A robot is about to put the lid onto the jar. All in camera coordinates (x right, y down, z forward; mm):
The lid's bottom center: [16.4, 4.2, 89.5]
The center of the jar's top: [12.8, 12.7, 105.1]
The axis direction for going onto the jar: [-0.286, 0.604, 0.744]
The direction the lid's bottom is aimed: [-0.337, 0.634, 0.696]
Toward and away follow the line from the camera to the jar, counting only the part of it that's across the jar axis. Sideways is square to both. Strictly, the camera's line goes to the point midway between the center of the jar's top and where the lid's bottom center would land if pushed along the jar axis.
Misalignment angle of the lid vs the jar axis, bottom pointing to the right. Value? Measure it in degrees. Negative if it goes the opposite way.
-1
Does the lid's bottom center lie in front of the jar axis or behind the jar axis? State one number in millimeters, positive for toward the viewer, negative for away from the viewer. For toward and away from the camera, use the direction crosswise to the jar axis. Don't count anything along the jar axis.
4
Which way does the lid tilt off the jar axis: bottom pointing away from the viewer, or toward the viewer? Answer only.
toward
